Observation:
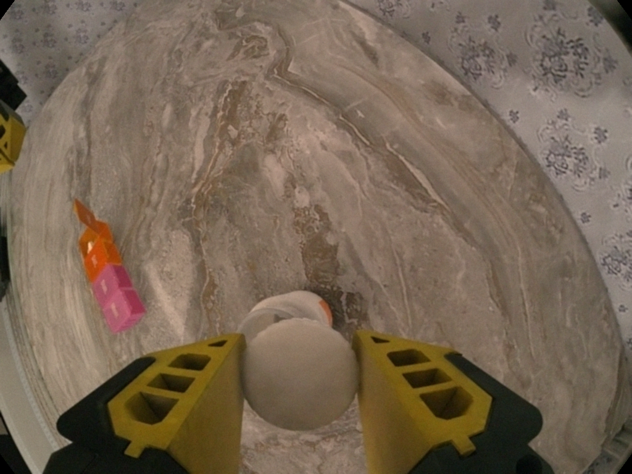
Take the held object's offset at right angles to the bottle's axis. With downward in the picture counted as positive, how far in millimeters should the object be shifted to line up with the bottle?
-5.1 mm
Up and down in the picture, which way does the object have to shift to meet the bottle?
Up
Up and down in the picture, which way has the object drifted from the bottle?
Down
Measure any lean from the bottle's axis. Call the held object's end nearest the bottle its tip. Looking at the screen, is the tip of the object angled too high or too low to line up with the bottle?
Too low
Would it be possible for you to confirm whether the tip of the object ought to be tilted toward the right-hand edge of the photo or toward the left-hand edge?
It ought to be tilted toward the right-hand edge.
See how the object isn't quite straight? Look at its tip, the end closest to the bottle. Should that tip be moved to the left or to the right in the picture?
Right
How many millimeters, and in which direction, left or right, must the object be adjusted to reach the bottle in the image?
15.1 mm, left
